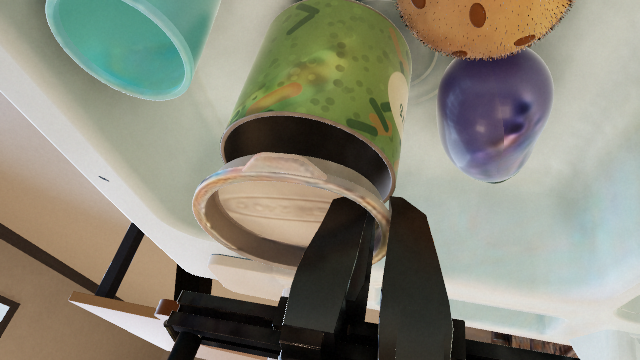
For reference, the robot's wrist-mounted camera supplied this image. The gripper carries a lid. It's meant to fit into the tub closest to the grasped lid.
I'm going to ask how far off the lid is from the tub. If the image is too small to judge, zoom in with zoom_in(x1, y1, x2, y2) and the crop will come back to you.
zoom_in(100, 0, 420, 320)
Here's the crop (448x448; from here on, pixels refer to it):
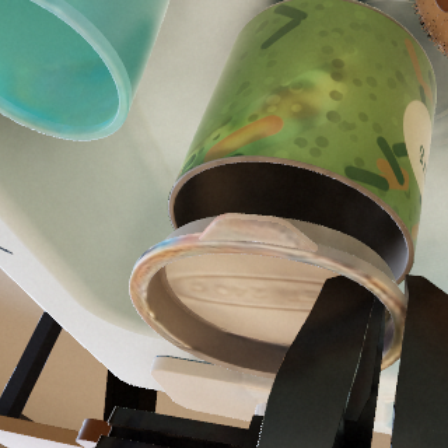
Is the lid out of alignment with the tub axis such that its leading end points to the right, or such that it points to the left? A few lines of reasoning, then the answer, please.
Leading end at [276, 286]
10 mm back along its center line: [268, 323]
If it were straight, that would be at [266, 324]
The difference has a component of 2.5 px to the right
At about 4.41 px/mm, that's 2.5 / 4.41 = 0.6 mm
Its rear end leans asin(0.6 / 10) = 3° that way, so its leading end points to the left
Final answer: Left
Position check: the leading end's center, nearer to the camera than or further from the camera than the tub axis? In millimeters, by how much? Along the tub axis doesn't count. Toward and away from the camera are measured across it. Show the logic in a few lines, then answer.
Leading end at [276, 286], tub at [288, 241]
Gap along the axis ≈ 13.6 mm
Pushed straight in, it lands at [290, 239]
Its miss has a component of 2.7 px nearer to the camera
Scale that way ≈ 2.11 px/mm
Offset = 2.7 / 2.11 = 1.3 mm
Final answer: Nearer, 1.3 mm
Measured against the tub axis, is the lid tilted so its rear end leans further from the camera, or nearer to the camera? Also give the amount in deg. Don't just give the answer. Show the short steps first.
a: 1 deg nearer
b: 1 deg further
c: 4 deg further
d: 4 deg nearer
If it were straight, the lid would be seen about 63° from end-on
It's seen about 59° from end-on
Its rear end leans 63 - 59 = 4° nearer to the camera, so its leading end points further from the camera
Final answer: d
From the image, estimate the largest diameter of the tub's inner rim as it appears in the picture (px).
239 px
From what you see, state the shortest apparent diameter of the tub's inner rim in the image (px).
126 px
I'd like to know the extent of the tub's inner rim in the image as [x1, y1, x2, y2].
[175, 161, 407, 300]
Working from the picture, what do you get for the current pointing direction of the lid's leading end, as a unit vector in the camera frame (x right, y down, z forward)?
[0.15, -0.81, 0.57]
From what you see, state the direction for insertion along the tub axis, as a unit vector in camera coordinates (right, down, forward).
[0.22, -0.83, 0.52]
